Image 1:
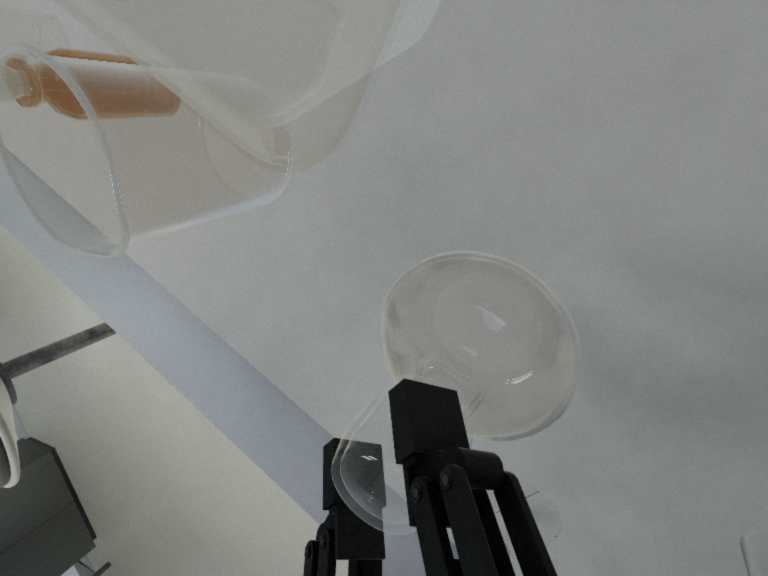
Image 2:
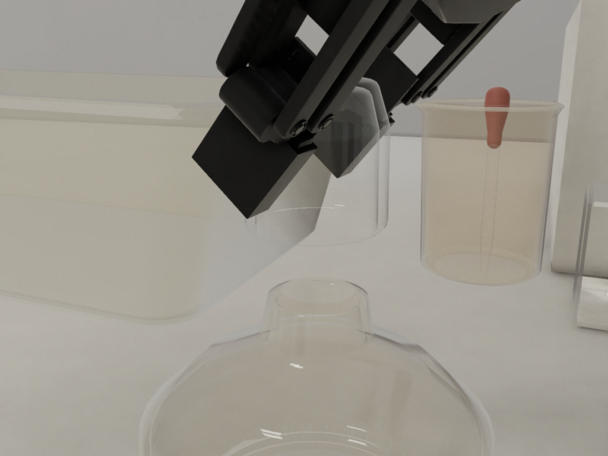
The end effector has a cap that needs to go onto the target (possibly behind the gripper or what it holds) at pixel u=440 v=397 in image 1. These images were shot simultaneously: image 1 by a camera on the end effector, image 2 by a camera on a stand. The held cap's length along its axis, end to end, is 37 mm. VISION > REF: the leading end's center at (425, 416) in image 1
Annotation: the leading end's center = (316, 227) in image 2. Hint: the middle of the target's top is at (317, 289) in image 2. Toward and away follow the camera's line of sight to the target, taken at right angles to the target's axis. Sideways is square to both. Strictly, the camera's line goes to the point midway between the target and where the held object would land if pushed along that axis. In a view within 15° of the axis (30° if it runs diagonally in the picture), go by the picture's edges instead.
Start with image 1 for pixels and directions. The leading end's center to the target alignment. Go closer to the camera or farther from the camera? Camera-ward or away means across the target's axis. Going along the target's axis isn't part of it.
Farther

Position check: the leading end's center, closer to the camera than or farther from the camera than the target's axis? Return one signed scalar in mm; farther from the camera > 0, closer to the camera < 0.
-2

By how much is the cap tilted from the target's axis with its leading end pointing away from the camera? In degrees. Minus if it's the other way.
-1

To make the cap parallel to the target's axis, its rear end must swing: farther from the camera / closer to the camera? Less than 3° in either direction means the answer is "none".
none
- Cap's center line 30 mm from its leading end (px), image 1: (381, 480)
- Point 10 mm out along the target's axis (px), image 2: (318, 250)
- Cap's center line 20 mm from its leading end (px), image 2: (315, 144)
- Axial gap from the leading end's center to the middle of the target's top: 15 mm
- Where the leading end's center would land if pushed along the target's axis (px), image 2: (316, 285)
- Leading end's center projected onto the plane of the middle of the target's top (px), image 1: (441, 391)
